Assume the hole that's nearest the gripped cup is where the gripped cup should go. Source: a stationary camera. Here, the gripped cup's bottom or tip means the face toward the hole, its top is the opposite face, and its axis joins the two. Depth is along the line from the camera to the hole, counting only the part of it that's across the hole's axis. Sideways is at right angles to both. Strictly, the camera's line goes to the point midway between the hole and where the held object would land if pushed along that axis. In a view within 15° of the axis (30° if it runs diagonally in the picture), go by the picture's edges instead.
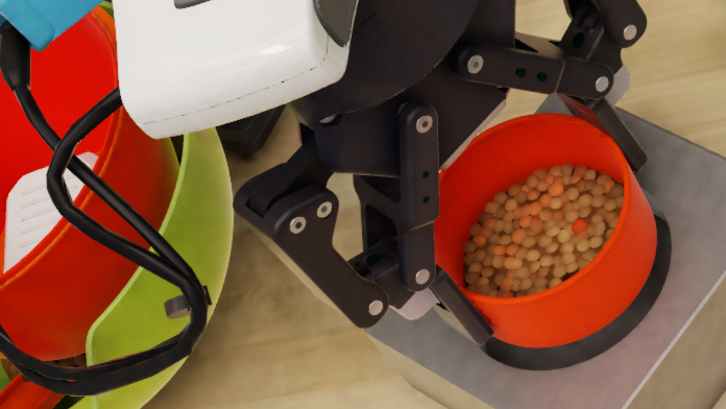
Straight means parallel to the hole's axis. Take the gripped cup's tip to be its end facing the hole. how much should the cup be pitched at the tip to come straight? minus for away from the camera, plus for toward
+3°
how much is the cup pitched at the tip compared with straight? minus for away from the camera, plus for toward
-3°
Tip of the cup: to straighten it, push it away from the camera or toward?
Toward
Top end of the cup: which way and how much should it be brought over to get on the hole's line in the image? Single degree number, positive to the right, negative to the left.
-2°
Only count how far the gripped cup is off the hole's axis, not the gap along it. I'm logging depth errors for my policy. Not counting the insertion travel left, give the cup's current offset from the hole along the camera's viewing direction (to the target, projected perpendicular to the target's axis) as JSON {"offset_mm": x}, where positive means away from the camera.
{"offset_mm": 1.6}
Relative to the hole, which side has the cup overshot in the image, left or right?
Right
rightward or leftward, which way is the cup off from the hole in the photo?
rightward
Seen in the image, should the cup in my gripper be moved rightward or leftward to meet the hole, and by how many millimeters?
Leftward, 1.1 mm
